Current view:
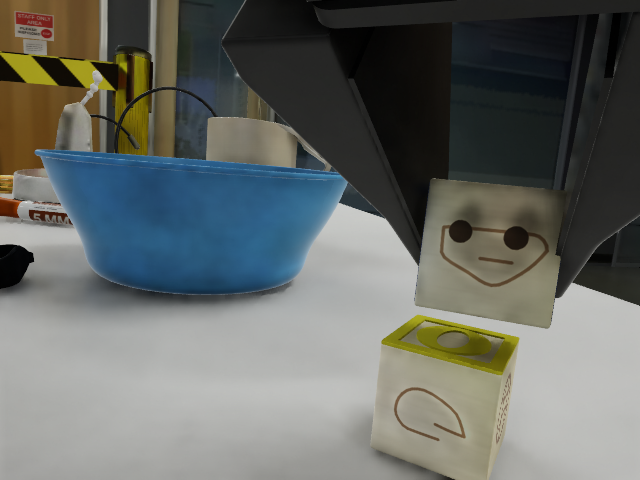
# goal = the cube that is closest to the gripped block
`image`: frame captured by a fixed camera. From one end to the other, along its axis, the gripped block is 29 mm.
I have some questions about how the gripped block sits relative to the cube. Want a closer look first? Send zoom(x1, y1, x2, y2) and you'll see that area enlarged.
zoom(300, 90, 640, 430)
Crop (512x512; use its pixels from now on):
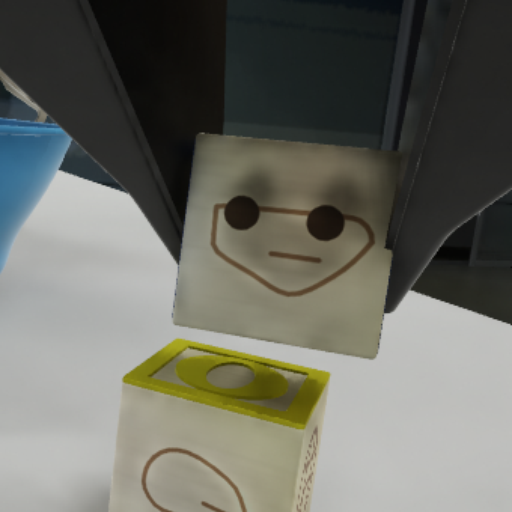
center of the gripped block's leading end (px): [271, 324]
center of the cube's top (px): [231, 374]
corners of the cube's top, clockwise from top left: [120, 376], [176, 337], [332, 372], [305, 425]
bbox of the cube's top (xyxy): [120, 337, 332, 425]
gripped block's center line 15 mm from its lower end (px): [284, 234]
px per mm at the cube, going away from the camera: 1.8
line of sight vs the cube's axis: 72°
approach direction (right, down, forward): [-0.08, 0.98, 0.15]
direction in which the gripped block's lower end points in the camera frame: [-0.11, 0.99, 0.09]
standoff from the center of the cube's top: 10.9 mm
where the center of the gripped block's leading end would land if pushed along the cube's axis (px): [262, 387]
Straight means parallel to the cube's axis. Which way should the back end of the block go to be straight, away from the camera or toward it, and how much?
Toward the camera, 4 degrees.
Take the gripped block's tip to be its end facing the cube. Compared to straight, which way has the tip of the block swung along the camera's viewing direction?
Toward the camera
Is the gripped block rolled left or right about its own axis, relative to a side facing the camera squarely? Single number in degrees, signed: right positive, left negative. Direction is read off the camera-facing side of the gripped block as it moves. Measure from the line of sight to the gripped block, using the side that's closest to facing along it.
0
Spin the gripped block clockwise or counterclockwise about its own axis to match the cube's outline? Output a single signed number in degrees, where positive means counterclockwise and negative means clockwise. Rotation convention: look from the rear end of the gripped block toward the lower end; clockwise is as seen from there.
-10
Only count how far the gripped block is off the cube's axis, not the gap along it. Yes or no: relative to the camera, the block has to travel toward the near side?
No
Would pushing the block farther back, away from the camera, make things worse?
No
